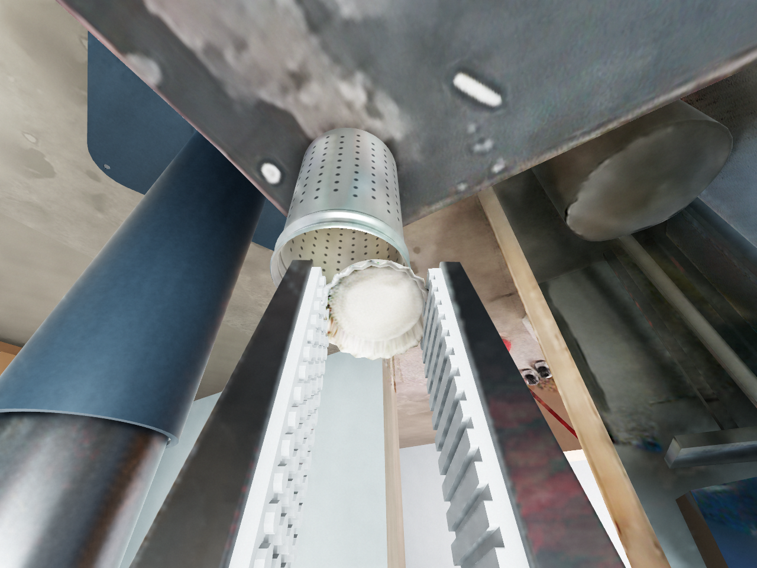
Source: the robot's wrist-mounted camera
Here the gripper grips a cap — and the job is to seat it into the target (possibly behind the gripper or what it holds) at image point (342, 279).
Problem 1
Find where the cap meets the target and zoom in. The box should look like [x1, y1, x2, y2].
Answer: [240, 50, 610, 420]
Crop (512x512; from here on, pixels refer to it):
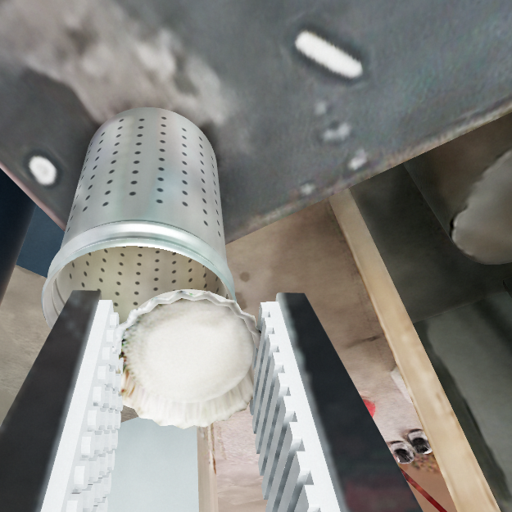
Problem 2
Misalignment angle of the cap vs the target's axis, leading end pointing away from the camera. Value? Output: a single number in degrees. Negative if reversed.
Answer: 20
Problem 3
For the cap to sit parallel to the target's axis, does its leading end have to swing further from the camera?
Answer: no
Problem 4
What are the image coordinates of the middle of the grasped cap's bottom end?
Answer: (187, 348)
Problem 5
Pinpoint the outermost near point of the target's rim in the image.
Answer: (138, 245)
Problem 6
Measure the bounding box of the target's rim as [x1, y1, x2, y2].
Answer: [44, 246, 234, 369]
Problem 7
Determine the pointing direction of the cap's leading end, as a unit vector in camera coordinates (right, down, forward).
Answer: [-0.02, -0.52, 0.86]
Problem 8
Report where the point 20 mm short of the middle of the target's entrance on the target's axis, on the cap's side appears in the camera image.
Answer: (134, 409)
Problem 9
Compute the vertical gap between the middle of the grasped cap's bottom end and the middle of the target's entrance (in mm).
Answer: 7.4 mm
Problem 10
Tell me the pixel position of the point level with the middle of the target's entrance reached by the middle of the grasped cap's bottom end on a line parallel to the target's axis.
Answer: (187, 317)
